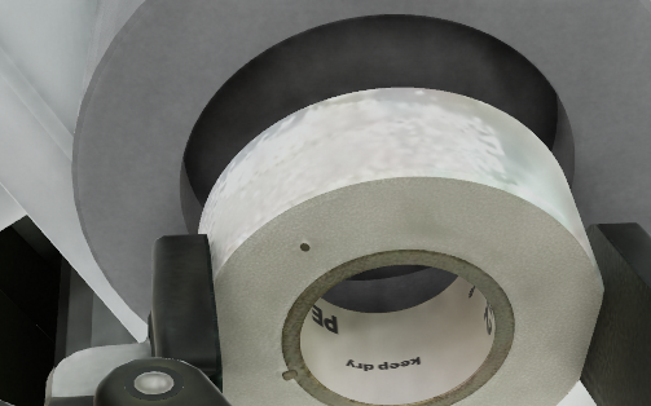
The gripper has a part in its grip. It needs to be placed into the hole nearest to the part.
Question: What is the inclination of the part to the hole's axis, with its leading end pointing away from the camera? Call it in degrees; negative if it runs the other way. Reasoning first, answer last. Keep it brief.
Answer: Leading end at (382, 246)
20 mm back along its center line: (397, 339)
If it were straight, that would be at (396, 341)
The difference has a component of 1.8 px nearer to the camera
At about 5.28 px/mm, that's 1.8 / 5.28 = 0.3 mm
Its back end leans asin(0.3 / 20) = 1° that way, so its leading end points further from the camera
Answer: 1

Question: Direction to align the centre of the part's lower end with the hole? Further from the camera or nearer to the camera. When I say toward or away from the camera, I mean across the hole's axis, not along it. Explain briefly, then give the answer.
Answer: Leading end at (382, 246), hole at (374, 189)
Gap along the axis ≈ 8.2 mm
Pushed straight in, it lands at (377, 212)
Its miss has a component of 22.8 px further from the camera
Scale that way ≈ 5.23 px/mm
Offset = 22.8 / 5.23 = 4.4 mm
Answer: nearer

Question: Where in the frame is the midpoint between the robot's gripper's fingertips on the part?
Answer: (387, 281)

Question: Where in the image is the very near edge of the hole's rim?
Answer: (348, 18)

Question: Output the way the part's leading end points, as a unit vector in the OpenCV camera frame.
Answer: [0.03, -0.67, 0.75]

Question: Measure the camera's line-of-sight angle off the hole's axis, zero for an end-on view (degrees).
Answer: 38

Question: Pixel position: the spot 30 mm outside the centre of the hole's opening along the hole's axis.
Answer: (394, 327)
